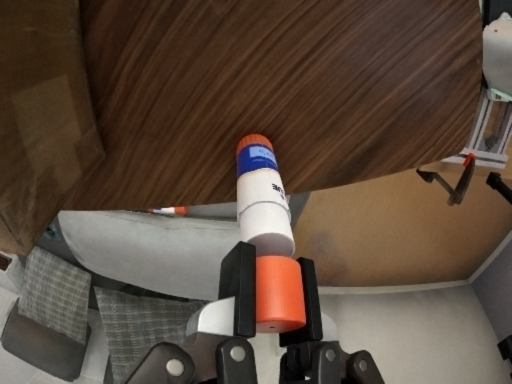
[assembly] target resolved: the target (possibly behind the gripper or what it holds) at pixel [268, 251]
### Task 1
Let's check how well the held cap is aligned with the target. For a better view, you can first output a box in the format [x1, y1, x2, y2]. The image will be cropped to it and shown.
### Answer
[190, 200, 330, 340]
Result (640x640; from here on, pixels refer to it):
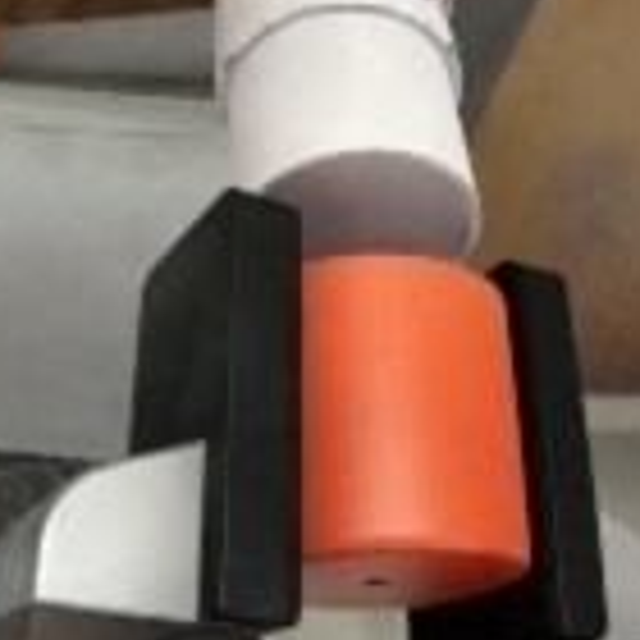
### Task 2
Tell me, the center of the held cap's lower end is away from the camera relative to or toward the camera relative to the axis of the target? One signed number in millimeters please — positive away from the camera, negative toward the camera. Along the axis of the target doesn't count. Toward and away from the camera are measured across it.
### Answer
8
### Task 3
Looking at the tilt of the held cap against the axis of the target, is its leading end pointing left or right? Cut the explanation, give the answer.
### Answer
Right
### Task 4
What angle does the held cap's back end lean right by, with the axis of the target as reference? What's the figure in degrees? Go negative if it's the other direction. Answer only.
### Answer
-4
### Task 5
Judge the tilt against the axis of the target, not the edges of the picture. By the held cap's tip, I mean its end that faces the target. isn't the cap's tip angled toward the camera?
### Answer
yes
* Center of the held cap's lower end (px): [364, 319]
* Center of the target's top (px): [359, 236]
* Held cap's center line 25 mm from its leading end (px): [376, 574]
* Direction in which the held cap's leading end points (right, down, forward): [-0.02, -0.72, 0.69]
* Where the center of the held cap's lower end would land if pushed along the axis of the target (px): [360, 286]
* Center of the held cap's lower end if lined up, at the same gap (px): [363, 269]
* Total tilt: 12°
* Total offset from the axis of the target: 8 mm
